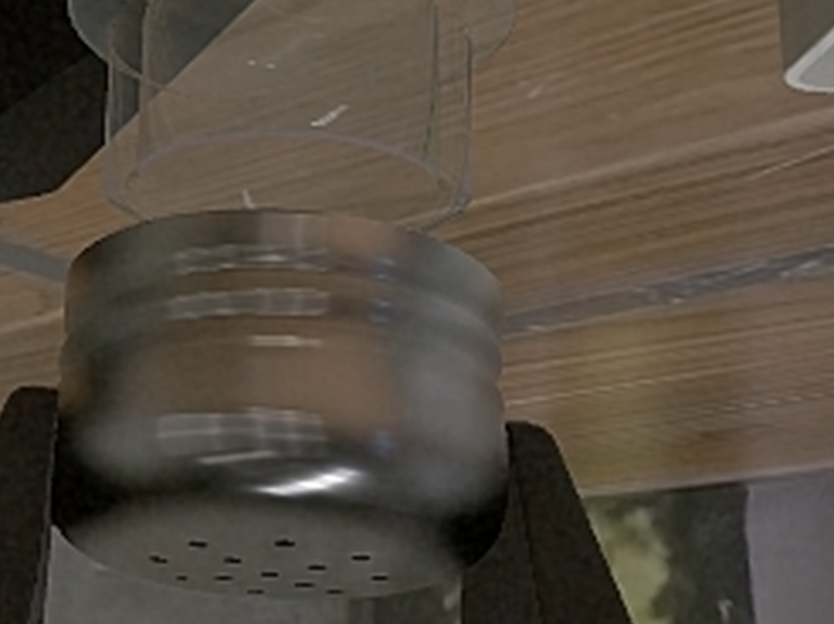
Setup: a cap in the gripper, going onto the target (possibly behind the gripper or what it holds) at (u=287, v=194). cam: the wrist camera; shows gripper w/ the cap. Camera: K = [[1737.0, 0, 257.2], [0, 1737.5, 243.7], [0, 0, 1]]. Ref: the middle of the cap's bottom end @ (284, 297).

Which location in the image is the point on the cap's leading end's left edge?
(67, 287)

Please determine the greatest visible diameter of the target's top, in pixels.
367 px

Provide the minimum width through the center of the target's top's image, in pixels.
127 px

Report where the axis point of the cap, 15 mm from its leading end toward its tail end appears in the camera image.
(274, 488)

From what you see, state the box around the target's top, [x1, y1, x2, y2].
[105, 124, 471, 252]

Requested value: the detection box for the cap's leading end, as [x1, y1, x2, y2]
[66, 207, 504, 370]

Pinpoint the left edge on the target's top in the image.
(101, 189)

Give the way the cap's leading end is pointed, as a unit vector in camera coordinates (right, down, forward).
[0.06, -0.92, 0.39]

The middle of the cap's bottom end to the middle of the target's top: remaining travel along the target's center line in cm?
1.04 cm

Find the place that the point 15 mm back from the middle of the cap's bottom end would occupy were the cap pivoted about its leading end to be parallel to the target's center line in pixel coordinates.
(279, 492)

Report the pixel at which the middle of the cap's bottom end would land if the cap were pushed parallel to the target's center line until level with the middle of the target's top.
(288, 170)

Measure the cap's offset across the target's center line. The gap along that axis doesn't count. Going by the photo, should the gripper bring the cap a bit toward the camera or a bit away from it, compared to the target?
A bit away from the camera, 5.5 mm.

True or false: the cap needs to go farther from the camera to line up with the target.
True

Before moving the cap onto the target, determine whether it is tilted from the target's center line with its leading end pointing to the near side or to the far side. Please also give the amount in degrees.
far side, 5°

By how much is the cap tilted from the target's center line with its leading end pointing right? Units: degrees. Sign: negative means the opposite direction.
1

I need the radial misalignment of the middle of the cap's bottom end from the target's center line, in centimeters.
0.55 cm
